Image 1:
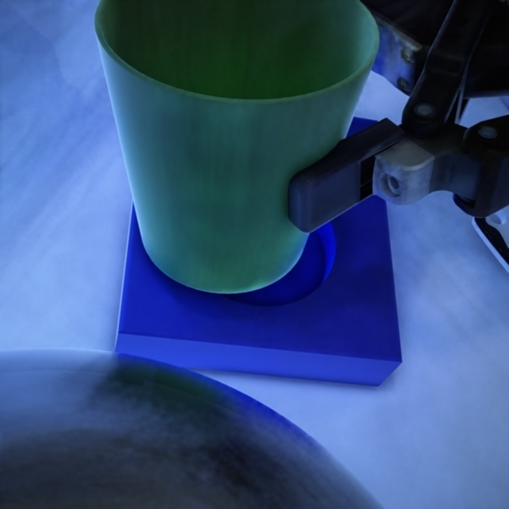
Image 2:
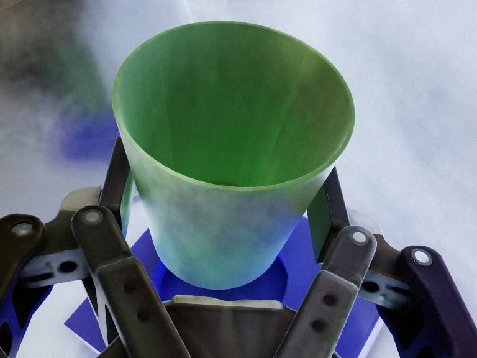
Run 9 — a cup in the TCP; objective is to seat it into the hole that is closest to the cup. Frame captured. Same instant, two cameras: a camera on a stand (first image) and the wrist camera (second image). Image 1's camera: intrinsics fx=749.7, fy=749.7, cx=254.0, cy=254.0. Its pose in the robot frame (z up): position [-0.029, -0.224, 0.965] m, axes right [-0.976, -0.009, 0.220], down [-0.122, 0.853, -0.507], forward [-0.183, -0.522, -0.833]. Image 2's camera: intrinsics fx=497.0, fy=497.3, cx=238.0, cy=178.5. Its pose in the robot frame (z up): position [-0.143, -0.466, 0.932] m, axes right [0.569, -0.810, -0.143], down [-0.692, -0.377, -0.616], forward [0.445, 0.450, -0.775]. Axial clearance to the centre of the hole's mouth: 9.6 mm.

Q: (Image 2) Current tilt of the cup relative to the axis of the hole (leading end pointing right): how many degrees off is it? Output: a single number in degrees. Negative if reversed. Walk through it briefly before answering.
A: Leading end at [217, 232]
50 mm back along its center line: [227, 161]
If it were straight, that would be at [193, 161]
The difference has a component of 31.7 px right
At about 2.7 px/mm, that's 31.7 / 2.7 = 11.7 mm
Its tail end leans asin(11.7 / 50) = 14° that way, so its leading end points left
=> -14
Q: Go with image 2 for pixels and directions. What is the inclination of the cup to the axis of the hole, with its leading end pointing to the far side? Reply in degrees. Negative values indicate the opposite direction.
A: 5
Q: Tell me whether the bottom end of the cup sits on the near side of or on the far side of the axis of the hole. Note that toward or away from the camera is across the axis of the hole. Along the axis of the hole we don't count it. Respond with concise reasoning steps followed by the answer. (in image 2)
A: Image 2: leading end at [217, 232], hole at [218, 277]
Image 1: leading end at [223, 235], hole at [257, 233]
Let g be the gap along the axis, d the offset away from image 2's camera, and s the offset to the right in image 2
s ≈ 6.0 mm
In image 2 it looks 18.4 mm out along the axis: 0.49 g + 0.87 d - 0.02 s = 18.4
In image 1 it looks -5.4 mm out along the axis: 0.58 g - 0.78 d + 0.25 s = -5.4
Solving: g = 9.5 mm, d = 15.9 mm
=> Far side
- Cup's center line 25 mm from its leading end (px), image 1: [227, 182]
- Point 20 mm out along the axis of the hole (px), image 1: [269, 203]
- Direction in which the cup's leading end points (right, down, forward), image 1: [-0.08, 0.69, 0.72]
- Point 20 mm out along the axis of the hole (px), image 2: [209, 254]
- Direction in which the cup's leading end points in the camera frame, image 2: [-0.11, 0.61, 0.78]
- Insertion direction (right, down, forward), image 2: [0.14, 0.62, 0.77]
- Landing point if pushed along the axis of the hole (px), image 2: [220, 243]
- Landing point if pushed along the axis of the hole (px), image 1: [218, 249]
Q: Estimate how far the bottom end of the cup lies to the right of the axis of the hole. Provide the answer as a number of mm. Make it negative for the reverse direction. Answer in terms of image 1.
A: -11.1
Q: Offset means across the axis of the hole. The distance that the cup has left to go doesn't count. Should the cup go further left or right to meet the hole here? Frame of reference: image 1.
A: right
